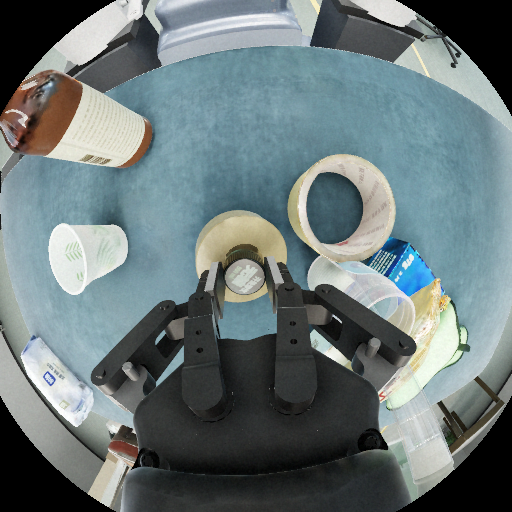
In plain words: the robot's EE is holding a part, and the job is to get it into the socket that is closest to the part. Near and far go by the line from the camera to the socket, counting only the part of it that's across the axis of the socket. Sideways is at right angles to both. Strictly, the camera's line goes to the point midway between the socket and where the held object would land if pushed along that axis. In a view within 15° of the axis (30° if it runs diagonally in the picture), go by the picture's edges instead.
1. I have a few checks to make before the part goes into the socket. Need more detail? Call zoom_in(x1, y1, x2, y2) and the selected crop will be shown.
zoom_in(210, 230, 310, 330)
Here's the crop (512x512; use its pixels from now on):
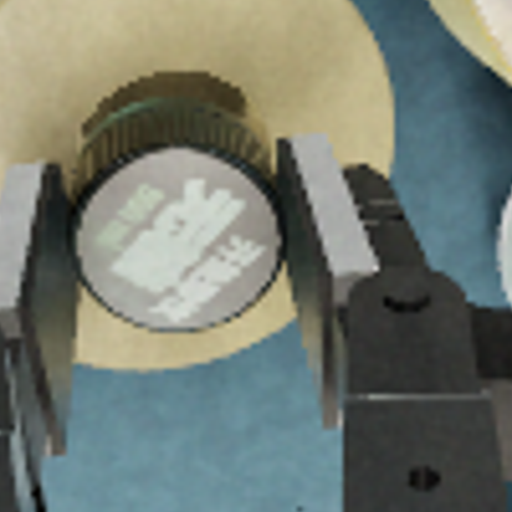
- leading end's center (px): (173, 191)
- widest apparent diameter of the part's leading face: 205 px
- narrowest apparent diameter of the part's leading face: 182 px
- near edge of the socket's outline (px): (125, 84)
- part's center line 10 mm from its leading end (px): (174, 224)
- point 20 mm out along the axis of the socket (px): (205, 224)
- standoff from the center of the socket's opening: 9 mm
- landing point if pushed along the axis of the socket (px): (160, 168)
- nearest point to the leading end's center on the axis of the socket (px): (186, 191)

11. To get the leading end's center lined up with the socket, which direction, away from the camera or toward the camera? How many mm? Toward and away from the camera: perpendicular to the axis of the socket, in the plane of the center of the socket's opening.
1 mm away

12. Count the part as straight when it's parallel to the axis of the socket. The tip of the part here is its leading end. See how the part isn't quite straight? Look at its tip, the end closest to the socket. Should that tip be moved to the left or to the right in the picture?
Left

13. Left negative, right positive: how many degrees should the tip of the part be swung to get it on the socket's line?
-12°

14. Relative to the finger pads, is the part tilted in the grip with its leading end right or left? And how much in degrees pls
0°
